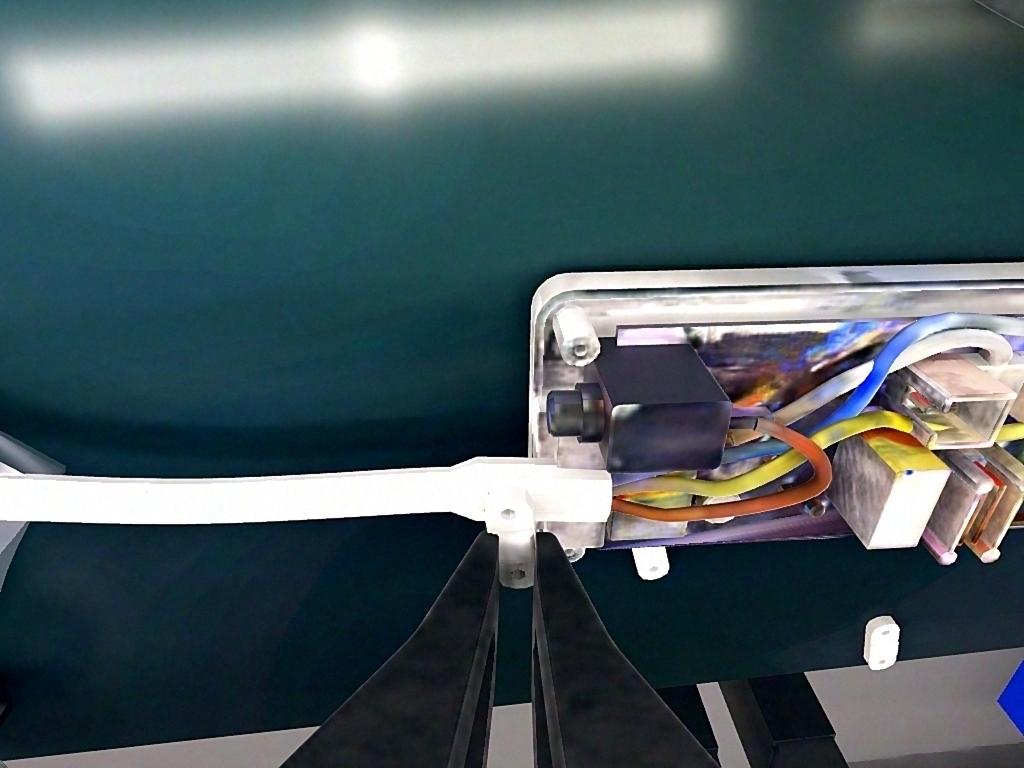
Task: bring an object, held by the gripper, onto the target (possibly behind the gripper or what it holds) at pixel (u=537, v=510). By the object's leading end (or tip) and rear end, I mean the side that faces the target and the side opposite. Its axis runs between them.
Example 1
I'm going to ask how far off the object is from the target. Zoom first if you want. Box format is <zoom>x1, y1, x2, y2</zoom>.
<zoom>360, 310, 720, 670</zoom>
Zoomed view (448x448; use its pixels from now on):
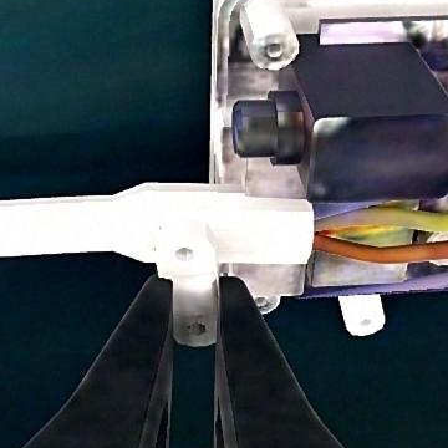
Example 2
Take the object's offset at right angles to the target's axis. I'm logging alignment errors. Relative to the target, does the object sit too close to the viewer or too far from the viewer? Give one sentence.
It sits too close to the viewer.
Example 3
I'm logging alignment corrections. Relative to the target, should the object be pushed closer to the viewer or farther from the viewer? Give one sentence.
It should be pushed farther from the viewer.
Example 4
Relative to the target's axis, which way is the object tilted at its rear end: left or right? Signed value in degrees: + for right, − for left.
-6
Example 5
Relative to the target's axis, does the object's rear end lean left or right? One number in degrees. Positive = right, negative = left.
-6
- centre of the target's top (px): (220, 249)
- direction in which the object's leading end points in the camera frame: [0.04, -0.52, 0.85]
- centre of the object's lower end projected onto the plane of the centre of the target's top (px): (188, 241)
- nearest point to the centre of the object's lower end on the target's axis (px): (226, 285)
